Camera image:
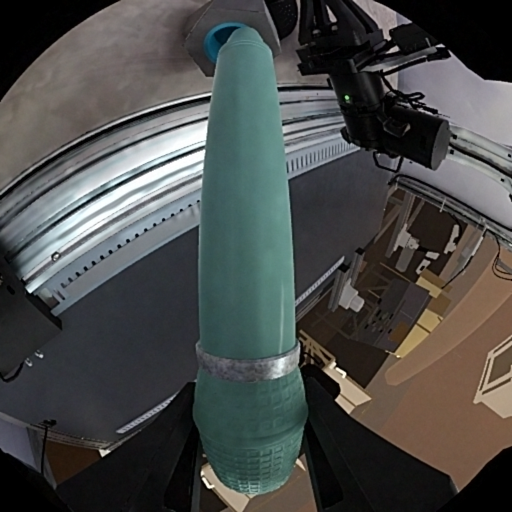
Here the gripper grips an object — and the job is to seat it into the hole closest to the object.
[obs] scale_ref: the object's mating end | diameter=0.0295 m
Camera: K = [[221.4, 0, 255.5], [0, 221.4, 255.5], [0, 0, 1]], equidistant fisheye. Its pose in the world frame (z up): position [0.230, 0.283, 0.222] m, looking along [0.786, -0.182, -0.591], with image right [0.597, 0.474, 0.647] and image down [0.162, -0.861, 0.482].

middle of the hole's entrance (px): (232, 46)
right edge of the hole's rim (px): (256, 48)
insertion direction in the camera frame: [-0.01, -0.98, 0.21]
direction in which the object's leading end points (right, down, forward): [-0.02, -1.00, 0.08]
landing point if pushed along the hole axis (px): (245, 35)
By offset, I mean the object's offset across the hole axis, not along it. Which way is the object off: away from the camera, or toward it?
toward
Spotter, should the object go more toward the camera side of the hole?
No
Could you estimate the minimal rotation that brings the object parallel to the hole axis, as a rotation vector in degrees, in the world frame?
[-4, -4, -5]
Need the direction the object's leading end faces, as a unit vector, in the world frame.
[-0.11, 0.84, -0.54]
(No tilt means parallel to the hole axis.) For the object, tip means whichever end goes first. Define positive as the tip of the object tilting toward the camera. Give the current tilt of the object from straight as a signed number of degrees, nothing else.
7
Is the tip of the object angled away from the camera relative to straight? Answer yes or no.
no
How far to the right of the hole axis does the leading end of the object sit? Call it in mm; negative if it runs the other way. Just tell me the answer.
7.4
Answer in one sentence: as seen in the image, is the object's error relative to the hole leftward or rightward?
Its error is rightward.
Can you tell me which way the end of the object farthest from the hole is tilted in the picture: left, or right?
Right
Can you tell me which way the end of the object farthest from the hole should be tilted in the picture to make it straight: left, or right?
Left
